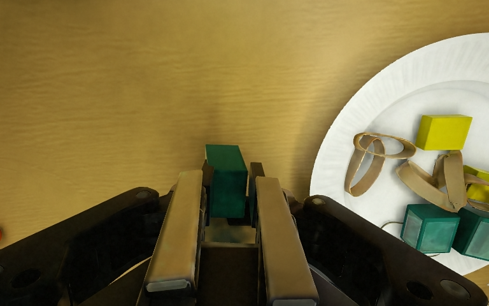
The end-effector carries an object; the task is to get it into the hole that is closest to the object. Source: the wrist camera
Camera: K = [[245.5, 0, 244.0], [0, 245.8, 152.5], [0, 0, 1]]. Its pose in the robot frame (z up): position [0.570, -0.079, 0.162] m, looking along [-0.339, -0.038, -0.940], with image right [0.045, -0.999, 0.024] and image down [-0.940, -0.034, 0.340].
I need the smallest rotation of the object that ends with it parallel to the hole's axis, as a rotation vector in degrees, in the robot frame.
[0, 10, 0]

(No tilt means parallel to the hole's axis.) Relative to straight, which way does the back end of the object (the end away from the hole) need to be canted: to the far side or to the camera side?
Far side

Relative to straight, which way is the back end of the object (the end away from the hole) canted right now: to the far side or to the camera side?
Camera side

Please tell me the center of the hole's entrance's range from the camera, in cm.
16.9 cm

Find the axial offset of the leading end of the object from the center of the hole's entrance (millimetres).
5.4

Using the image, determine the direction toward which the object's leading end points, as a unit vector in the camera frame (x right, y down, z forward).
[-0.04, 0.87, 0.49]

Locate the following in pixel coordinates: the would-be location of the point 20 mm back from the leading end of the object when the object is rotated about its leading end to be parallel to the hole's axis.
(223, 174)

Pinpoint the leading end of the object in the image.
(223, 201)

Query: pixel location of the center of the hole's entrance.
(243, 209)

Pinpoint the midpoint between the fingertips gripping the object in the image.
(233, 176)

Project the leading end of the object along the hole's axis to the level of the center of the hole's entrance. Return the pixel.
(223, 208)

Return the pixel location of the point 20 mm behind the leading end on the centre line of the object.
(223, 176)
